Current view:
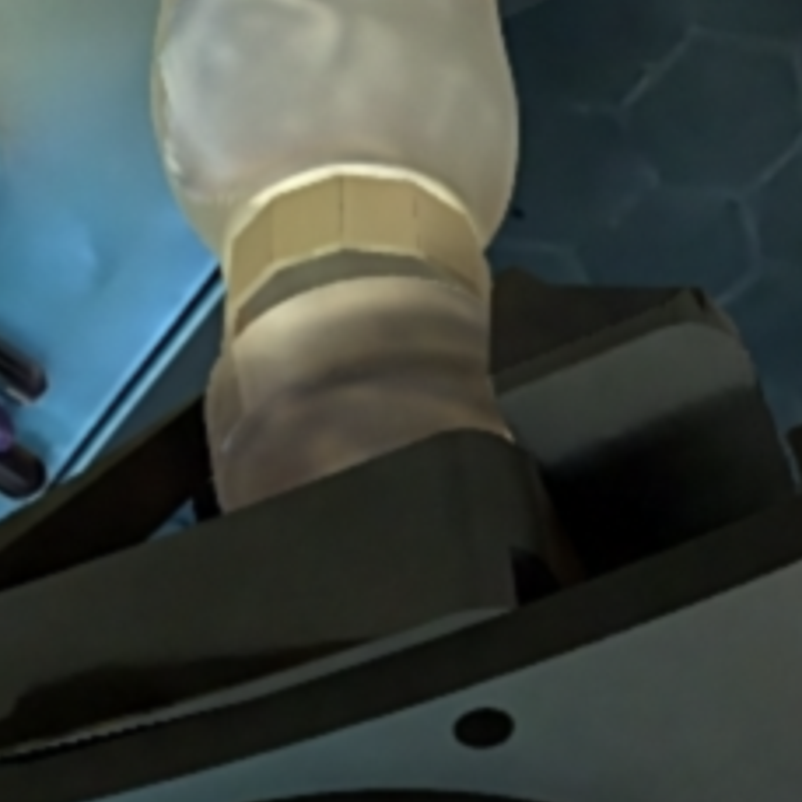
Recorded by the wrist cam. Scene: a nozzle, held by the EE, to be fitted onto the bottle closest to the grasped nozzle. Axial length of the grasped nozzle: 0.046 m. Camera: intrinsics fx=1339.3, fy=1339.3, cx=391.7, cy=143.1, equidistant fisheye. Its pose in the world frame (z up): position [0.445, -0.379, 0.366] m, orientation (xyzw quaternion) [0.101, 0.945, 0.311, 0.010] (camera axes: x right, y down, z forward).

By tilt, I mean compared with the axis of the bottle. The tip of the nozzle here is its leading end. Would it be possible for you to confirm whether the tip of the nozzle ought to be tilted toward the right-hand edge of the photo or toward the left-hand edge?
It ought to be tilted toward the right-hand edge.

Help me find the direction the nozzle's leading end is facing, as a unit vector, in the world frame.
[0.09, -0.04, -1.00]

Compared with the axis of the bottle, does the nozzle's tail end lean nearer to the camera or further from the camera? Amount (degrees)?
further, 1°

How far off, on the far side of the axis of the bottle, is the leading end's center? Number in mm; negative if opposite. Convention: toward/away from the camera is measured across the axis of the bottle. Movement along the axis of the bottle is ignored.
0.0

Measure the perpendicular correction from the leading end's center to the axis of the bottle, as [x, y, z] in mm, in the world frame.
[0.3, -0.1, 0.0]

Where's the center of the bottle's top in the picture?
(359, 346)

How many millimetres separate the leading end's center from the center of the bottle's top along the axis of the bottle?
8.0 mm

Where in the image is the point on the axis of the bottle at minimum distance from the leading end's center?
(360, 388)

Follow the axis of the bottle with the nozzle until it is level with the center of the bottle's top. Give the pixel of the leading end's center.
(361, 346)

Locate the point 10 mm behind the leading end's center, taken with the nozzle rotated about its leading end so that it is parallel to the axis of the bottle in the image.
(365, 443)
